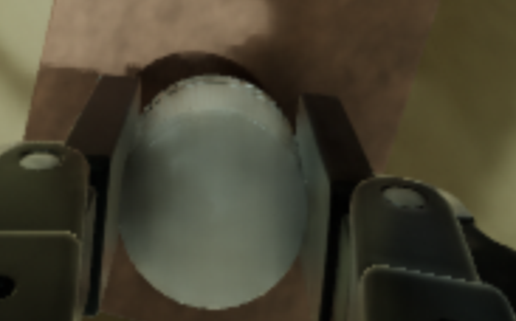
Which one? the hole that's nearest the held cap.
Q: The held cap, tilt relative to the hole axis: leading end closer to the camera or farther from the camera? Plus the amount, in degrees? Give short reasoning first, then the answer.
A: Leading end at [212, 164]
20 mm back along its center line: [212, 200]
If it were straight, that would be at [207, 236]
The difference has a component of 33.2 px closer to the camera
At about 5.76 px/mm, that's 33.2 / 5.76 = 5.8 mm
Its rear end leans asin(5.8 / 20) = 17° that way, so its leading end points farther from the camera
=> 17° farther

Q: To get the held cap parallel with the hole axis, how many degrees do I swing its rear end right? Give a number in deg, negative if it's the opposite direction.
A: -1

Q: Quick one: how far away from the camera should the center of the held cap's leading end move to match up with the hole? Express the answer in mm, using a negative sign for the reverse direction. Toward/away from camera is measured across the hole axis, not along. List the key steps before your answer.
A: Leading end at [212, 164], hole at [195, 128]
Gap along the axis ≈ 12.0 mm
Pushed straight in, it lands at [215, 130]
Its miss has a component of 0.4 px farther from the camera
Scale that way ≈ 4.54 px/mm
Offset = 0.4 / 4.54 = 0.1 mm
=> -0.1

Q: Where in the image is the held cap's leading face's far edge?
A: [204, 256]

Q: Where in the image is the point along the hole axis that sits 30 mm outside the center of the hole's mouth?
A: [183, 225]
